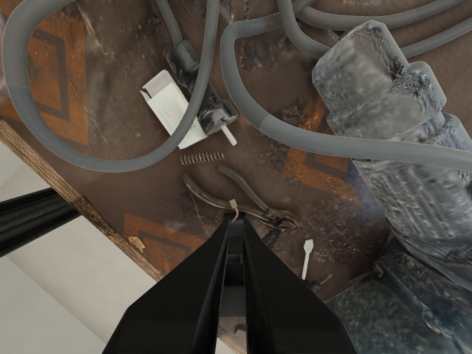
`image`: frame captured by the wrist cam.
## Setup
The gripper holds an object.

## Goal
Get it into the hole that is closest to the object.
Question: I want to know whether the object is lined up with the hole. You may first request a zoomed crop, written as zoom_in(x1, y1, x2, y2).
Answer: zoom_in(190, 170, 290, 270)
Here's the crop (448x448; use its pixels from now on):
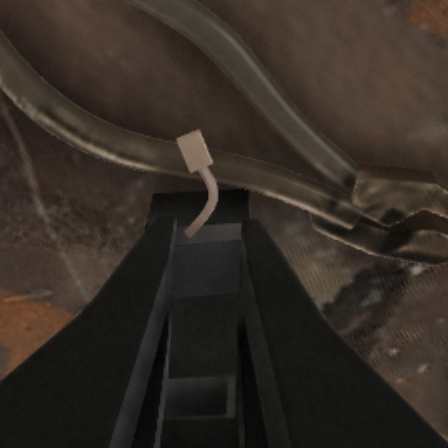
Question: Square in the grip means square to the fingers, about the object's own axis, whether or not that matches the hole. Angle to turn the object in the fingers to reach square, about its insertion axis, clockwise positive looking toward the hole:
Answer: +10°
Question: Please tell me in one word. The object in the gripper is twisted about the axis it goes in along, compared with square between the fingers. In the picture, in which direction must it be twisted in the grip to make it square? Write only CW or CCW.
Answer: CW
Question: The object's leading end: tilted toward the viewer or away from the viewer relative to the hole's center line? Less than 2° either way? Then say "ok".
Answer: ok
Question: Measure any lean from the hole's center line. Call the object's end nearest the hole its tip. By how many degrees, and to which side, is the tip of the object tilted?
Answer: 6° to the left
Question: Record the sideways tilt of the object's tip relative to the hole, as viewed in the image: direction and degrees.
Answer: Left, 6°
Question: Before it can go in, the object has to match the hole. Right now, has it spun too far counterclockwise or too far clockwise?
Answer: counterclockwise
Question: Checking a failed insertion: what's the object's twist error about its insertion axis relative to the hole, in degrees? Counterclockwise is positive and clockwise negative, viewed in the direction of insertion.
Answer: 12°
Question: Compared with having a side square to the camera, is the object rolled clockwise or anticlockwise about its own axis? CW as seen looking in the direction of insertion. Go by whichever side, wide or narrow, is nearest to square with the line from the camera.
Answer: anticlockwise
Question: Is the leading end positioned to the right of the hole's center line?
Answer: yes
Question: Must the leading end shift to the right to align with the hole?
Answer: no
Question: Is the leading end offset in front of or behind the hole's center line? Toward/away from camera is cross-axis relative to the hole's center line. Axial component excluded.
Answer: behind
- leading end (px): [205, 286]
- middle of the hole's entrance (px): [182, 396]
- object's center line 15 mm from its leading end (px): [206, 206]
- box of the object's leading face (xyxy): [167, 274, 245, 299]
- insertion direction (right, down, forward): [0.09, 0.95, 0.29]
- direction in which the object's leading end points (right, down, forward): [-0.01, 0.96, 0.28]
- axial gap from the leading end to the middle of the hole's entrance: 20.9 mm
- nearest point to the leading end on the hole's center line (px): [169, 295]
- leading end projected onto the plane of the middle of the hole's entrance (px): [216, 386]
